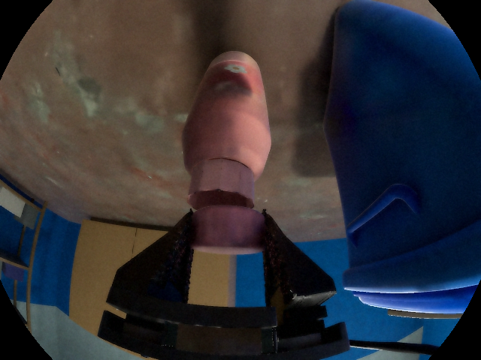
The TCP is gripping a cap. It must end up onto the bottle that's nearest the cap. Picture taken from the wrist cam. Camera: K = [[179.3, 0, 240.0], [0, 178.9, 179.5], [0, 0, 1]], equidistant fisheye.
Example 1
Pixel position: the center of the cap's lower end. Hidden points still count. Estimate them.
(228, 216)
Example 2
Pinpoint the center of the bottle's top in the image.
(220, 204)
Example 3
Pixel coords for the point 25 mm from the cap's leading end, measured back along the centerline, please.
(227, 250)
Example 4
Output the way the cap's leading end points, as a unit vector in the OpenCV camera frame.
[0.01, -0.87, 0.49]
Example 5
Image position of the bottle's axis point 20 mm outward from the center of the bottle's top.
(218, 232)
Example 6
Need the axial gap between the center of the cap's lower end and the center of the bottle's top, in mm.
5 mm
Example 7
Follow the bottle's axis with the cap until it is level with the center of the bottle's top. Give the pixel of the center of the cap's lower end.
(229, 210)
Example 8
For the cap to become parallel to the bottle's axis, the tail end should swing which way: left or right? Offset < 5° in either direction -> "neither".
neither
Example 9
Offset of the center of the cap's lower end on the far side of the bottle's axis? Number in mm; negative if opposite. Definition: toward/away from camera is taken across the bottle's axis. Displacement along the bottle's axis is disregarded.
10
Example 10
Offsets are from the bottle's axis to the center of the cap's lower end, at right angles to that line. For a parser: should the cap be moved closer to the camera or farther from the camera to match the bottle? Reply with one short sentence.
It should be moved closer to the camera.
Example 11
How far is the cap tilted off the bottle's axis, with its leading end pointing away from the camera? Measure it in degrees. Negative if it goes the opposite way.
-2
